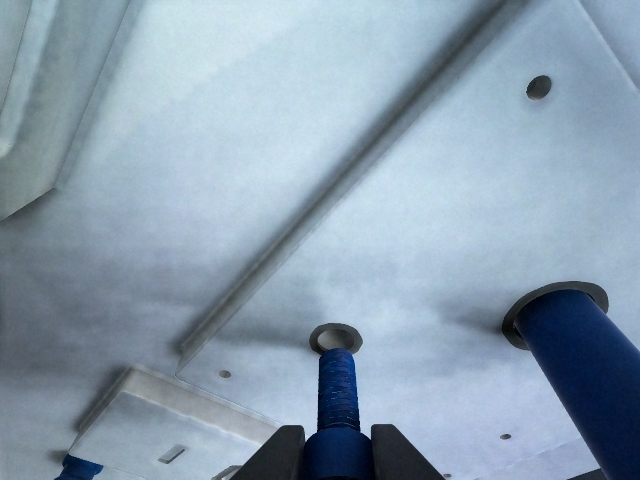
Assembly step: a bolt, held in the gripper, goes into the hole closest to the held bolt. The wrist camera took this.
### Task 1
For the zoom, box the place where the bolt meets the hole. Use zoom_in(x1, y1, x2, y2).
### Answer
zoom_in(270, 270, 480, 480)
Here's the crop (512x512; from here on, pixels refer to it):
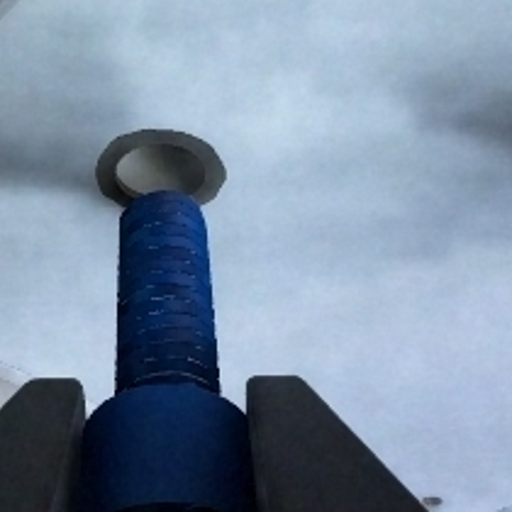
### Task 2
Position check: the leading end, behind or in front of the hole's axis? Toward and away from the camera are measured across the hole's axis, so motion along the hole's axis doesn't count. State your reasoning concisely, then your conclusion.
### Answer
Leading end at (162, 223), hole at (160, 174)
Gap along the axis ≈ 4.3 mm
Pushed straight in, it lands at (161, 186)
Its miss has a component of 11.8 px away from the viewer
Scale that way ≈ 6.7 px/mm
Offset = 11.8 / 6.7 = 1.8 mm
Answer: behind
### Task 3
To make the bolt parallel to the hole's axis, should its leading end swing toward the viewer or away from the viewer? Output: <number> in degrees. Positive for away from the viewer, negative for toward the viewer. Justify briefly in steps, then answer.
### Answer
Leading end at (162, 223)
20 mm back along its center line: (167, 431)
If it were straight, that would be at (169, 452)
The difference has a component of 17.7 px toward the viewer
At about 6.56 px/mm, that's 17.7 / 6.56 = 2.7 mm
Its tail end leans asin(2.7 / 20) = 8° that way, so its leading end points away from the viewer
Answer: -8
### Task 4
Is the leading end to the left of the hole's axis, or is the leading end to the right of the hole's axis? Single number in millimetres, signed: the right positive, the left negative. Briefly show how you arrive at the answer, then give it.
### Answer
Leading end at (162, 223), hole at (160, 174)
Gap along the axis ≈ 4.3 mm
Pushed straight in, it lands at (161, 186)
Its miss has a component of 1.1 px to the right
Scale that way ≈ 10.14 px/mm
Offset = 1.1 / 10.14 = 0.1 mm
Answer: 0.1
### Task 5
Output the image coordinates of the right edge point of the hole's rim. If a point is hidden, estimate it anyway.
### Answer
(205, 173)
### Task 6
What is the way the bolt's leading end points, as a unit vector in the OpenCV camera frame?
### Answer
[0.03, -0.44, 0.90]
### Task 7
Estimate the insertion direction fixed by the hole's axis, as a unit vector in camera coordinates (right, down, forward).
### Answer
[0.02, -0.55, 0.83]
